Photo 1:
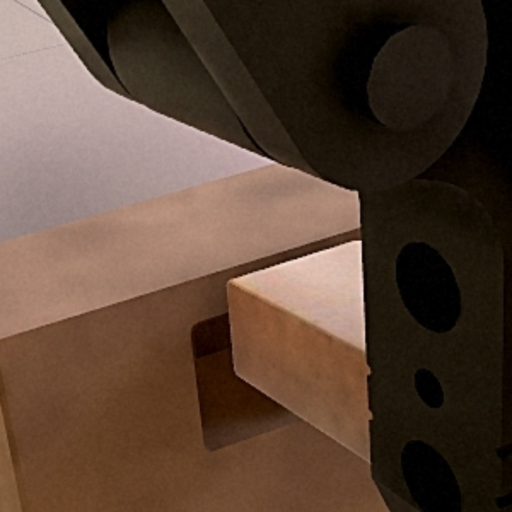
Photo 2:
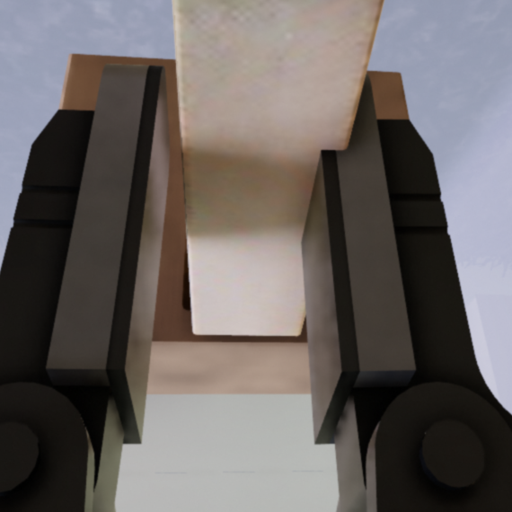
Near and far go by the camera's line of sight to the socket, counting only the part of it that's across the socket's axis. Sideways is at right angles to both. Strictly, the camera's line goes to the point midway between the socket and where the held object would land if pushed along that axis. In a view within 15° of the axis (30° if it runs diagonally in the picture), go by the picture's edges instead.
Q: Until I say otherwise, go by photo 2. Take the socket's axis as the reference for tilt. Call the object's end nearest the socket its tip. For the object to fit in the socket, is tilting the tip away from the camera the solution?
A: No
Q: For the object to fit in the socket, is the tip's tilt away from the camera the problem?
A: Yes
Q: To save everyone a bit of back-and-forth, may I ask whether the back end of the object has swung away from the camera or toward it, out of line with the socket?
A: Toward
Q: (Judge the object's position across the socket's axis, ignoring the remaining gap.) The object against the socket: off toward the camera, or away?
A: toward the camera
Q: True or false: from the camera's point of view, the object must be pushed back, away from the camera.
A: True
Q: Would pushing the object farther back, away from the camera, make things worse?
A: No
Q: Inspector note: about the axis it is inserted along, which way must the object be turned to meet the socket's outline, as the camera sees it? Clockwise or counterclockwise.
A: counterclockwise
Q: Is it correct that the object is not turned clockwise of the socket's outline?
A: No
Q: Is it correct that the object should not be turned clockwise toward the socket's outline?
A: Yes
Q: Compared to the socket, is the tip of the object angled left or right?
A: Right.
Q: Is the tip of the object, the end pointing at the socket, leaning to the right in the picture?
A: Yes
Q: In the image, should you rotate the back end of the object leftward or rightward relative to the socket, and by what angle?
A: Rightward, 3°
